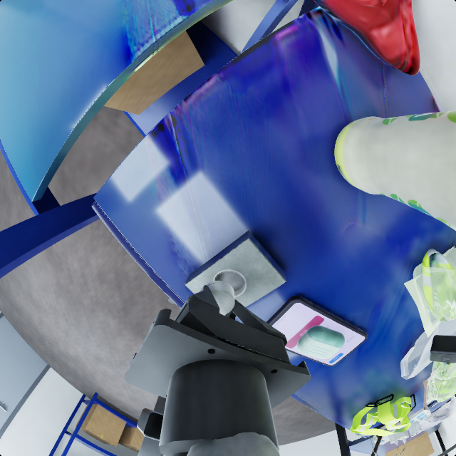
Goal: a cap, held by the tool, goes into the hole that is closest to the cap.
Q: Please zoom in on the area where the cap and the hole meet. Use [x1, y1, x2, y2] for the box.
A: [180, 220, 280, 320]
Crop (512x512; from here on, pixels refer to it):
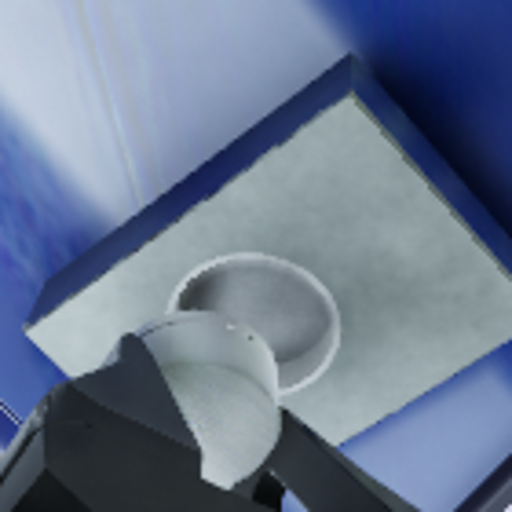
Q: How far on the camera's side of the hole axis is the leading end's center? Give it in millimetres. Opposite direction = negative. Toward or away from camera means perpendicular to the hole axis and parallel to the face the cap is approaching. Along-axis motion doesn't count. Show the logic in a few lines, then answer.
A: Leading end at [195, 378], hole at [252, 328]
Gap along the axis ≈ 10.8 mm
Pushed straight in, it lands at [202, 346]
Its miss has a component of 26.7 px away from the camera
Scale that way ≈ 4.16 px/mm
Offset = 26.7 / 4.16 = 6.4 mm
So: -6.4
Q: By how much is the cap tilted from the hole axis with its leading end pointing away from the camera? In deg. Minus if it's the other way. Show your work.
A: If it were straight, the cap would be seen about 37° from end-on
It's seen about 35° from end-on
Its tail end leans 37 - 35 = 2° towards the camera, so its leading end points away from the camera
So: 2
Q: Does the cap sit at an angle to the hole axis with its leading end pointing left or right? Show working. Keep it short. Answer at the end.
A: Leading end at [195, 378]
10 mm back along its center line: [195, 409]
If it were straight, that would be at [188, 410]
The difference has a component of 6.4 px right
At about 5.51 px/mm, that's 6.4 / 5.51 = 1.2 mm
Its tail end leans asin(1.2 / 10) = 7° that way, so its leading end points left
So: Left
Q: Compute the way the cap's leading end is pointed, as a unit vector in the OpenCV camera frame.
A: [-0.03, -0.32, 0.95]
